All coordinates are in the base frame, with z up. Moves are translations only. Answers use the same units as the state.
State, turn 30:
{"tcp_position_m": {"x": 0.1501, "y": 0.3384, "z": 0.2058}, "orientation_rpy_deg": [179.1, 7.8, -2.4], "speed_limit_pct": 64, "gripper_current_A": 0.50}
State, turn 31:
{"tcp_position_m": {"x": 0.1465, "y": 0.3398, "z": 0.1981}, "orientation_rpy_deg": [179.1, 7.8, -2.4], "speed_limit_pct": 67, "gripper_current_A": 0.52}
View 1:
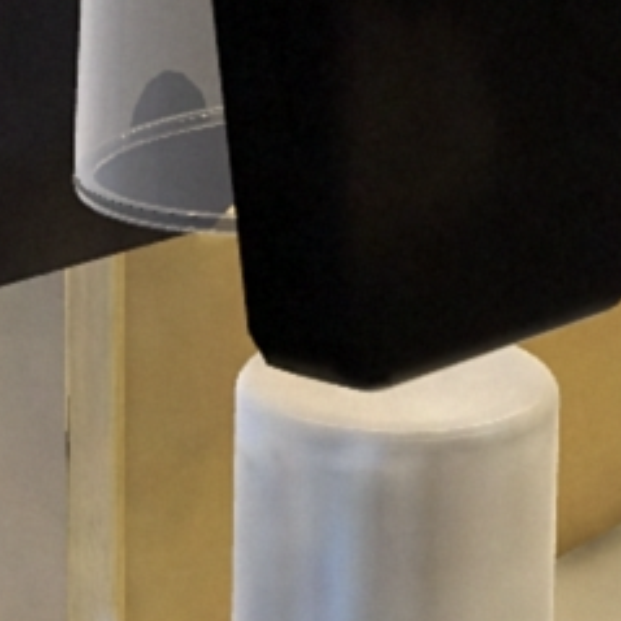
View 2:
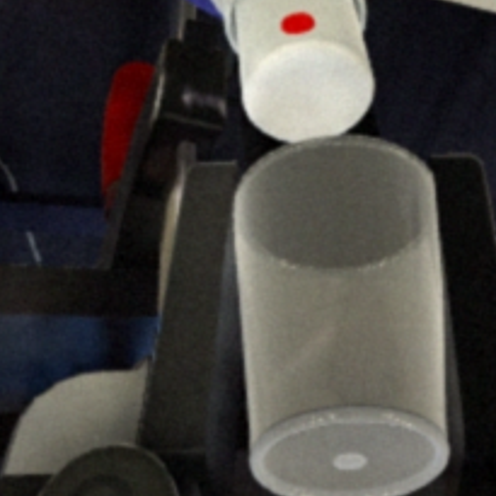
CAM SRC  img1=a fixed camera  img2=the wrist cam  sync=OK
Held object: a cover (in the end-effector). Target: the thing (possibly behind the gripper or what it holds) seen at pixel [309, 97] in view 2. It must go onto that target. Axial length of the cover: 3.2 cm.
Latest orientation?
[179.1, 7.8, -2.4]

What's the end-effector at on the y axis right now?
0.3398 m

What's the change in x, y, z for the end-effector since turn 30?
{"x": -0.0036, "y": 0.0014, "z": -0.0077}

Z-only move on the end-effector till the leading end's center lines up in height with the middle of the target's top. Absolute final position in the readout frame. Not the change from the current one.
{"x": 0.1465, "y": 0.3398, "z": 0.1845}
